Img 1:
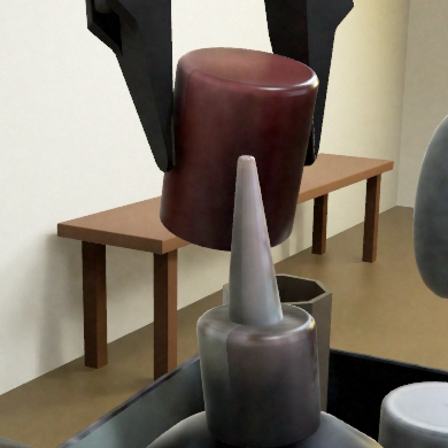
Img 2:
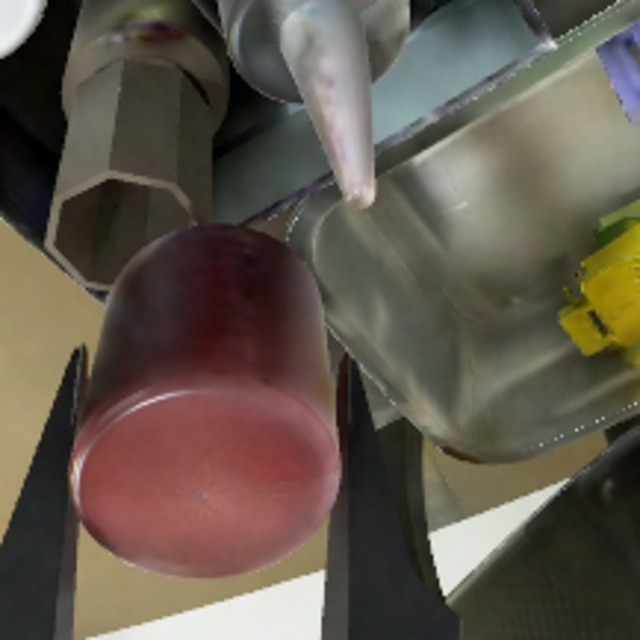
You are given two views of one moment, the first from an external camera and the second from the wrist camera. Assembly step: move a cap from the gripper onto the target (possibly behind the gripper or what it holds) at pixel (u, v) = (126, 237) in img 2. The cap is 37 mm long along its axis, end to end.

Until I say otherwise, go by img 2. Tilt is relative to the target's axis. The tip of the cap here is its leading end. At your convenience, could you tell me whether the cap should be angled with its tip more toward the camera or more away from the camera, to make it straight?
Toward

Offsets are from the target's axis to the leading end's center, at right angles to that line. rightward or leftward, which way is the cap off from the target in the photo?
rightward

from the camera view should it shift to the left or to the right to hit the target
to the left
